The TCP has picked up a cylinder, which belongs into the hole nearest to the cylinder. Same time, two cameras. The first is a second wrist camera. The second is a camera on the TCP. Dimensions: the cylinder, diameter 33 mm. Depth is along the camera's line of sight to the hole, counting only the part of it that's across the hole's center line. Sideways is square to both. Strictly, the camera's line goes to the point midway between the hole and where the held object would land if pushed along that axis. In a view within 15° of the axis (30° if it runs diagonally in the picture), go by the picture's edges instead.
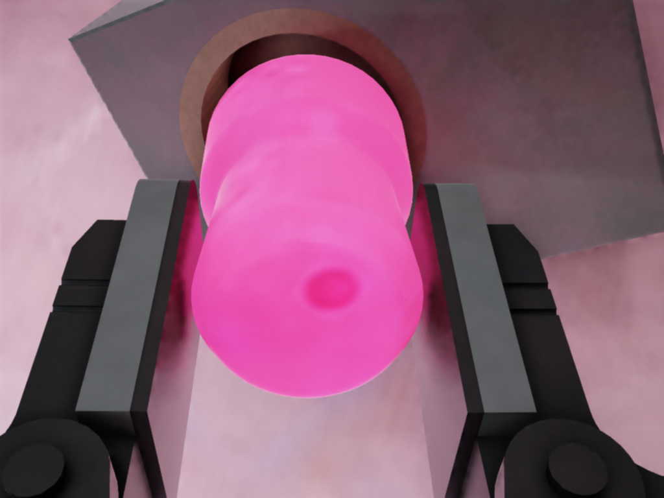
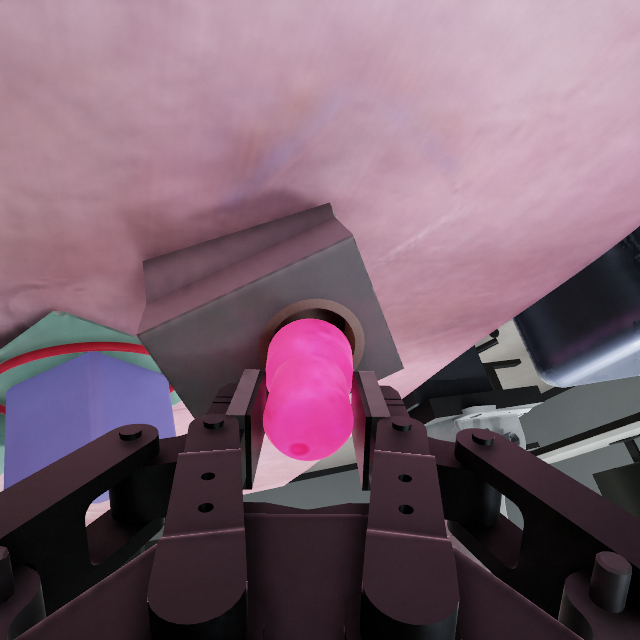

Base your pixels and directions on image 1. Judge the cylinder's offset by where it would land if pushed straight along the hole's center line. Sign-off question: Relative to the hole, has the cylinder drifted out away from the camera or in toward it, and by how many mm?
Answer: In toward the camera, 0.8 mm
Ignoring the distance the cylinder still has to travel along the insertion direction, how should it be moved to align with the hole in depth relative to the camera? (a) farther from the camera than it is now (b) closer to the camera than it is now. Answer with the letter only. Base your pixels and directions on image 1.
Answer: a
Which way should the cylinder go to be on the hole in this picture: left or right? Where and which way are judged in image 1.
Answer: left
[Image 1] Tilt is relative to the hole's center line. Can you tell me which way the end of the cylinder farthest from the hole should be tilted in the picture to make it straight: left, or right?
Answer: Left
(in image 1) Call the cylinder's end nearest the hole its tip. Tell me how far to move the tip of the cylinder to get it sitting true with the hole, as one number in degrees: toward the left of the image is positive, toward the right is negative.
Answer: -10°
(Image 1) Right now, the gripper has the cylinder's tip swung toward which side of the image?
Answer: Left
